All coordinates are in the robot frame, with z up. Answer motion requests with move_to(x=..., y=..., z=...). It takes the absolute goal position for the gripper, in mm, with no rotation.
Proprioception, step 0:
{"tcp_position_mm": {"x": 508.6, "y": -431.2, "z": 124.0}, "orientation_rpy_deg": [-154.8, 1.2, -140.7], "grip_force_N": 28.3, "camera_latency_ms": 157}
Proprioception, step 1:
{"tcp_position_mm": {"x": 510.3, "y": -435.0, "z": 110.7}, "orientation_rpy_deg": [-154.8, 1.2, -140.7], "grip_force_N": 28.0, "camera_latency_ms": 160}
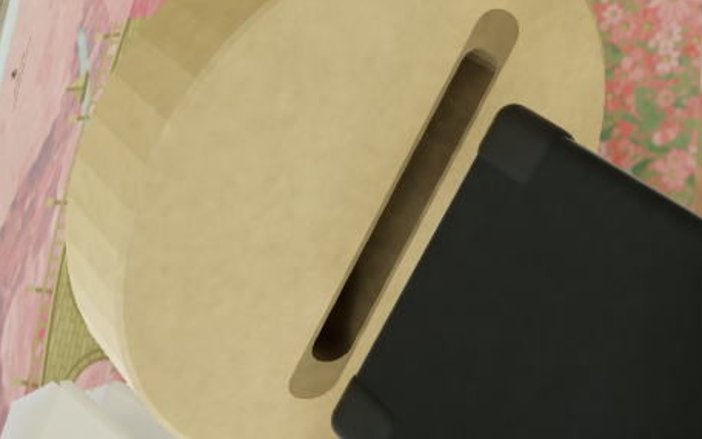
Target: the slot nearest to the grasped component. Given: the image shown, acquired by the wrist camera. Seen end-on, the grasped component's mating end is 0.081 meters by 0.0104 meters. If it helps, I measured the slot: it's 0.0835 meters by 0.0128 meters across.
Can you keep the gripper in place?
move_to(x=510.3, y=-435.0, z=110.7)
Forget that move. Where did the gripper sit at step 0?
{"x": 508.6, "y": -431.2, "z": 124.0}
